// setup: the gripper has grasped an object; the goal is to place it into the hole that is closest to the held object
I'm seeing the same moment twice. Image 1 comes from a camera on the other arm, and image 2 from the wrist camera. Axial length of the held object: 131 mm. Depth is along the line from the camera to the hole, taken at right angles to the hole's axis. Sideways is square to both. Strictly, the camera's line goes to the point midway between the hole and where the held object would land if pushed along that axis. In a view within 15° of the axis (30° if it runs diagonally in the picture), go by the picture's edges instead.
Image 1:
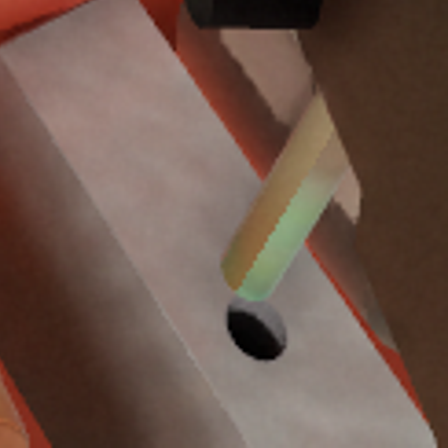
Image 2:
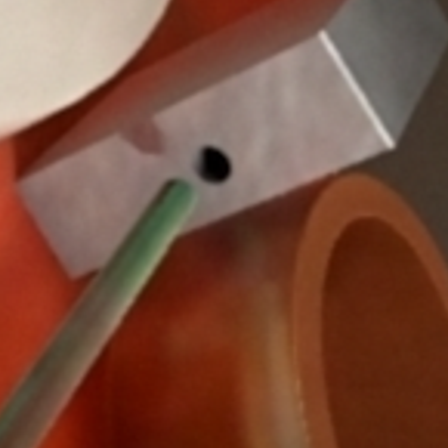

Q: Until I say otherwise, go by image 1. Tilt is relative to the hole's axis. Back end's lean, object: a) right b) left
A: b
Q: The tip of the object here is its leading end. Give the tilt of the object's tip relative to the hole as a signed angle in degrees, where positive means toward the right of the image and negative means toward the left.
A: +3°
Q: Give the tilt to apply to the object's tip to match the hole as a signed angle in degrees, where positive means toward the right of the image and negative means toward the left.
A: -3°
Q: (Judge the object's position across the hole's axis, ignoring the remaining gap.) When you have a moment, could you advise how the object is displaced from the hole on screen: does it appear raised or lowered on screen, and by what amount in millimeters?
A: Raised, 4 mm
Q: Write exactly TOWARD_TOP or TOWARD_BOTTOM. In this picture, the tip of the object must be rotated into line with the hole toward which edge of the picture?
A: TOWARD_BOTTOM
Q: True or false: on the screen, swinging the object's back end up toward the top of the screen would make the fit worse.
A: False
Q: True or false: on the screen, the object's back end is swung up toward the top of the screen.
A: False
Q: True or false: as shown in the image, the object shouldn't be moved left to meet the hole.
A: True
